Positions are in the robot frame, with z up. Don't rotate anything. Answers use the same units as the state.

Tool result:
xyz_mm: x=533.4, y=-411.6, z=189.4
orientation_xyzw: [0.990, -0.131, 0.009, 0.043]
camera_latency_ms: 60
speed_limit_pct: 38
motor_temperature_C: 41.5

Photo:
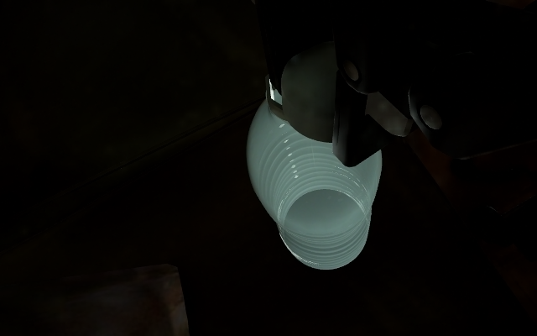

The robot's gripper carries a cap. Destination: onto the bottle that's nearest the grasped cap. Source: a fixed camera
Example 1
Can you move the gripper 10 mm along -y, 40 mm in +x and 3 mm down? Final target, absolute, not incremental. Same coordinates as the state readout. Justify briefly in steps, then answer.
Now at x=533.4, y=-411.6, z=189.4
Move by x=40.0, y=-10.0, z=-3.0
x: 533.4 + 40.0 = 573.4
y: -411.6 - 10.0 = -421.6
z: 189.4 - 3.0 = 186.4
=> x=573.4, y=-421.6, z=186.4
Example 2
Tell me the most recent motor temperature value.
41.5 C
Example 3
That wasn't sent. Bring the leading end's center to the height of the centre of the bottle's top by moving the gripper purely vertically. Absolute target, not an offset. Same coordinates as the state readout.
x=533.4, y=-411.6, z=184.4
